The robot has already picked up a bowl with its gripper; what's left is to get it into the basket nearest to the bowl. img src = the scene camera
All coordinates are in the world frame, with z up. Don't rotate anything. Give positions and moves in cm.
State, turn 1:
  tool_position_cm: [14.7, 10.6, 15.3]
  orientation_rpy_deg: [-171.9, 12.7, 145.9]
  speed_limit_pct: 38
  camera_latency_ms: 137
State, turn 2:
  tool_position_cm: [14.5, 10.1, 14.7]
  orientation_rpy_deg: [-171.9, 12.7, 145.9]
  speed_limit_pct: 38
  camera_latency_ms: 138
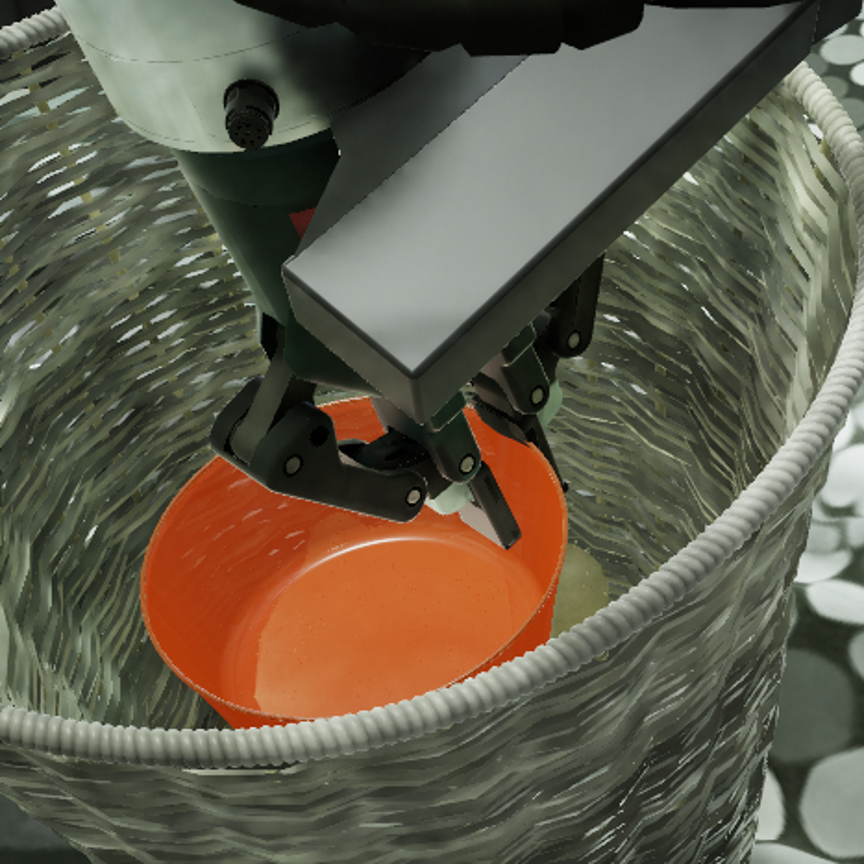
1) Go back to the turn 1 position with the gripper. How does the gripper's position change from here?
[0.2, 0.5, 0.6]
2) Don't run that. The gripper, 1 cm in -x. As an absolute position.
[13.5, 10.1, 14.7]
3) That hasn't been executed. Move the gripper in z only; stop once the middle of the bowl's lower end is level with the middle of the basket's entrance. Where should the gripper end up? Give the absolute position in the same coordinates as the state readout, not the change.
[14.5, 10.1, 13.9]
